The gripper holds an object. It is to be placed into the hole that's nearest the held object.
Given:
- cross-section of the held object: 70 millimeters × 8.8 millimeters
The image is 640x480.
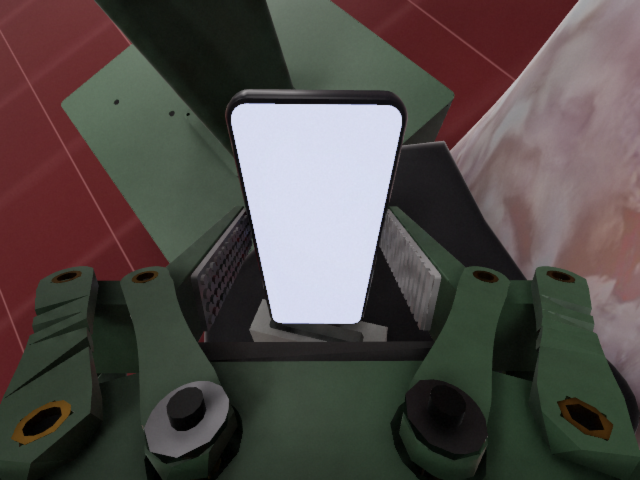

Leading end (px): [316, 320]
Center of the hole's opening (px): [315, 330]
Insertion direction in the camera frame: [0.00, 0.68, 0.73]
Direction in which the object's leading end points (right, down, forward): [-0.01, 0.72, 0.70]
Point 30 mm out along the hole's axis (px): [315, 311]
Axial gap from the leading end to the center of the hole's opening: 8.3 mm
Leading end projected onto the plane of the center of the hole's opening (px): [316, 325]
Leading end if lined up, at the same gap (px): [315, 325]

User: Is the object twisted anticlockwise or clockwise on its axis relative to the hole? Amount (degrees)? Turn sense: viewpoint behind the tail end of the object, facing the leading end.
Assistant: Anticlockwise, 13°

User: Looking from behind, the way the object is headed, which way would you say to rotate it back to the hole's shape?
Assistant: Clockwise.

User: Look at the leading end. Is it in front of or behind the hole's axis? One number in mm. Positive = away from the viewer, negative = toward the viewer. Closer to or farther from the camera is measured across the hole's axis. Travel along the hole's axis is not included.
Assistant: 4.1

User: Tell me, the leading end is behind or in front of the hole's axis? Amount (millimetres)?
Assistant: Behind, 4.1 mm

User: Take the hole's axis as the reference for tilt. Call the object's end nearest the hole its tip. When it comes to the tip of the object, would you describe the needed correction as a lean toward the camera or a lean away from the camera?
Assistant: Away
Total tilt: 3°
